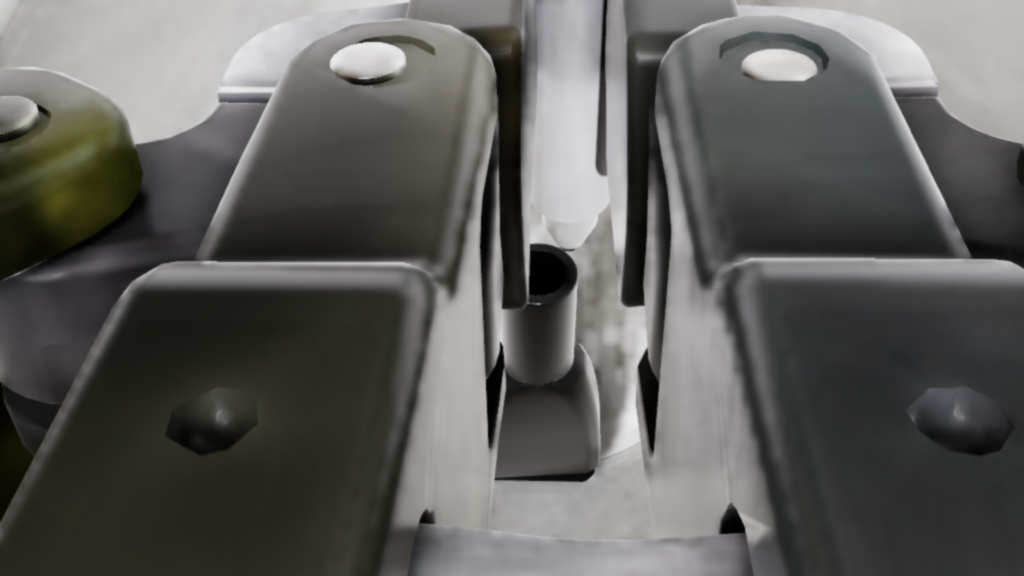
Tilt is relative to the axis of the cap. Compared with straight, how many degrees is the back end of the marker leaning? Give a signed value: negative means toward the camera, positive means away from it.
-12°

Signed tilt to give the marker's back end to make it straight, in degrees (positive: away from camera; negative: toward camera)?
+12°

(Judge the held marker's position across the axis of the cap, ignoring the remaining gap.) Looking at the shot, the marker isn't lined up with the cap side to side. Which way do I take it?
Left

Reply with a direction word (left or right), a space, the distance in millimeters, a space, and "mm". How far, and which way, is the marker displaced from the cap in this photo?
right 3.9 mm

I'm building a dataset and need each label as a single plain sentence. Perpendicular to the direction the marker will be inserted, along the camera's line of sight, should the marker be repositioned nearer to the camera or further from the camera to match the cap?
It should be repositioned nearer to the camera.

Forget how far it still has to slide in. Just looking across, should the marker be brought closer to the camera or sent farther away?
closer

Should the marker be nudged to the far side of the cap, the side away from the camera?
No
